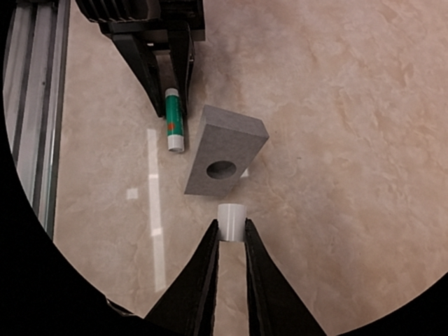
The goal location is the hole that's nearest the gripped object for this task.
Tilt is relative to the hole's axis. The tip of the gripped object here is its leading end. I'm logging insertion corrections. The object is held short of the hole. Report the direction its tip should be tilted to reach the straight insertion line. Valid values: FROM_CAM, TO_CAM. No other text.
FROM_CAM
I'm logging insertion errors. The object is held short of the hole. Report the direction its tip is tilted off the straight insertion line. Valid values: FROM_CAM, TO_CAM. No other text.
TO_CAM
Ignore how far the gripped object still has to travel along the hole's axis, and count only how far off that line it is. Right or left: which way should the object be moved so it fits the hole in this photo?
left
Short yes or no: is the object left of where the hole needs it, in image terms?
No
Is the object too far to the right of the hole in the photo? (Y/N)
Y
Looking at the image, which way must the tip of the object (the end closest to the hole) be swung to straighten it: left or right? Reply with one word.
left
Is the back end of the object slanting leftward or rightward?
It slants leftward.
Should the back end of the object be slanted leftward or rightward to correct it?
It should be slanted rightward.
